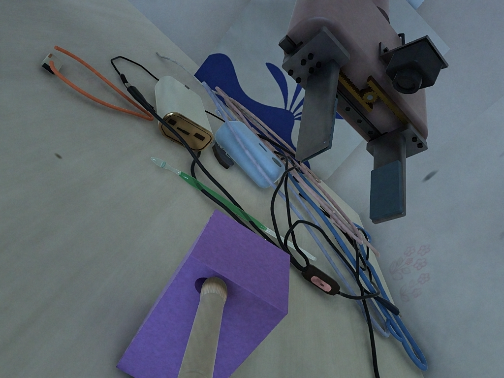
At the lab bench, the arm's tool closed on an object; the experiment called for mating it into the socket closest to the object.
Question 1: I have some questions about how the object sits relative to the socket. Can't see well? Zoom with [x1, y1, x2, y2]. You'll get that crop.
[150, 220, 280, 350]
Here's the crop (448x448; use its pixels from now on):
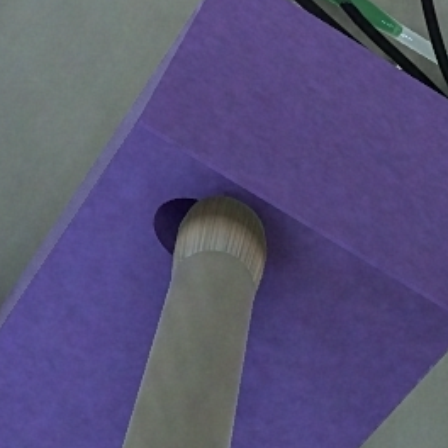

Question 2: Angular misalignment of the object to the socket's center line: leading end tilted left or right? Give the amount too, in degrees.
4° left

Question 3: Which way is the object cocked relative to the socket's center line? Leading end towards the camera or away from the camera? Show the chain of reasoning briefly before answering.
Leading end at [228, 219]
30 mm back along its center line: [186, 402]
If it were straight, that would be at [149, 433]
The difference has a component of 38.8 px towards the camera
At about 8.32 px/mm, that's 38.8 / 8.32 = 4.7 mm
Its tail end leans asin(4.7 / 30) = 9° that way, so its leading end points away from the camera
=> away

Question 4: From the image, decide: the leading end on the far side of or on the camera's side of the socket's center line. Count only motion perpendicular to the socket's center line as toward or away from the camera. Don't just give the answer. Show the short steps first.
Leading end at [228, 219], socket at [197, 234]
Gap along the axis ≈ 0.9 mm
Pushed straight in, it lands at [229, 214]
Its miss has a component of 29.8 px towards the camera
Scale that way ≈ 6.96 px/mm
Offset = 29.8 / 6.96 = 4.3 mm
=> camera's side

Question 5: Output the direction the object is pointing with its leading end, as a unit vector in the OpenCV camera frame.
[0.01, -0.25, 0.97]

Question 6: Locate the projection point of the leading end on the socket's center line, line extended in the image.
[195, 239]
